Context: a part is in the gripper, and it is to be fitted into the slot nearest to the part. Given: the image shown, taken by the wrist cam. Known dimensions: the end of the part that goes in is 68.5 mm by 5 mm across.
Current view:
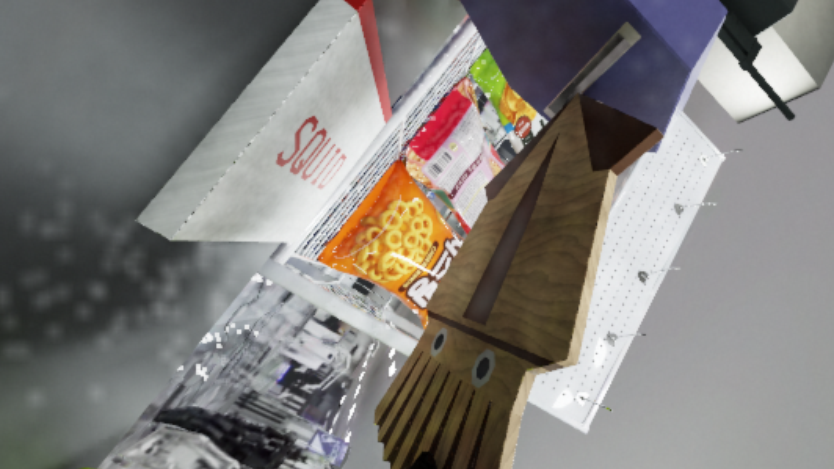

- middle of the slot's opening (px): [581, 81]
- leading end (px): [581, 95]
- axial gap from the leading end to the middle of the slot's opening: 1 mm
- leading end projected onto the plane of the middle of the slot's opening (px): [582, 93]

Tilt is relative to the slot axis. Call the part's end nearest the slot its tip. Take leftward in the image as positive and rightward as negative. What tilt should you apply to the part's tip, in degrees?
-8°

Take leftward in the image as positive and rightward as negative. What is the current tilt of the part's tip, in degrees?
8°

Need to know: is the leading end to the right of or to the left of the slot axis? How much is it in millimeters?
4 mm right
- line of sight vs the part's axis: 51°
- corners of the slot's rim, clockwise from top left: [618, 32], [630, 45], [556, 115], [547, 107]

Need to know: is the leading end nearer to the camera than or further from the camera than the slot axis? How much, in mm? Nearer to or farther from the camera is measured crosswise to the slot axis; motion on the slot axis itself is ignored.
7 mm further

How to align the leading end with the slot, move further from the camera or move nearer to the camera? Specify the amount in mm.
7 mm nearer

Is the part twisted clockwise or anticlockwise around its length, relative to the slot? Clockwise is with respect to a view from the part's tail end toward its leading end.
clockwise

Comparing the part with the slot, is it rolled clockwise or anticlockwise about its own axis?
clockwise
